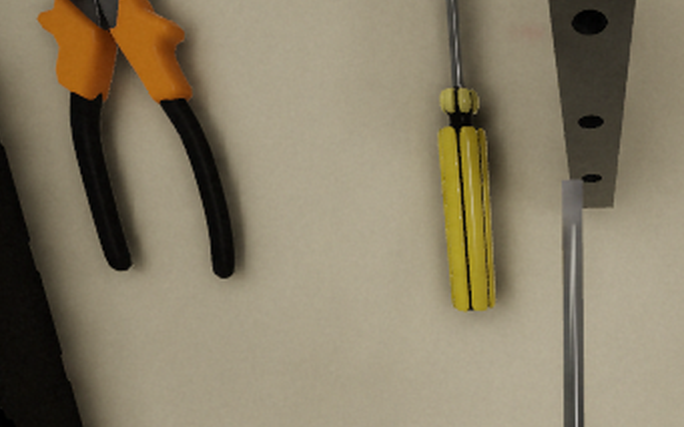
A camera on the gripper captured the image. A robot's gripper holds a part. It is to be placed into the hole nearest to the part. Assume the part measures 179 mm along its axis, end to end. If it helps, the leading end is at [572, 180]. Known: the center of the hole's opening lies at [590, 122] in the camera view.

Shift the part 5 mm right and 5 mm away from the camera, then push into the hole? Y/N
Yes. It's already straight, so go ahead.
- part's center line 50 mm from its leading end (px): [573, 386]
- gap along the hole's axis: 17 mm
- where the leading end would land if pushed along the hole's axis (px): [571, 111]
